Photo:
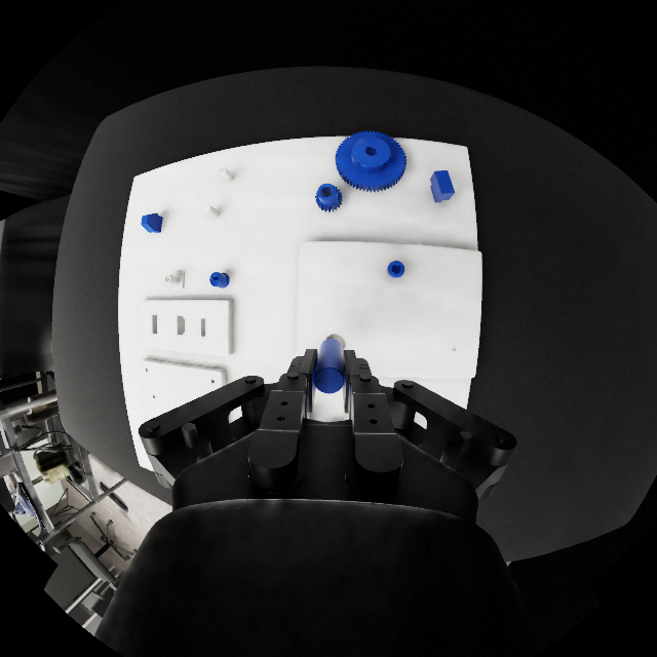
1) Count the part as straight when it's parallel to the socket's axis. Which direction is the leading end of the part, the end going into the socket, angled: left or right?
left
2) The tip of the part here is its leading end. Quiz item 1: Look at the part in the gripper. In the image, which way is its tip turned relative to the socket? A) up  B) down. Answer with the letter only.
A
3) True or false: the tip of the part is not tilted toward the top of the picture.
False
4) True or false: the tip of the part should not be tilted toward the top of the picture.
True
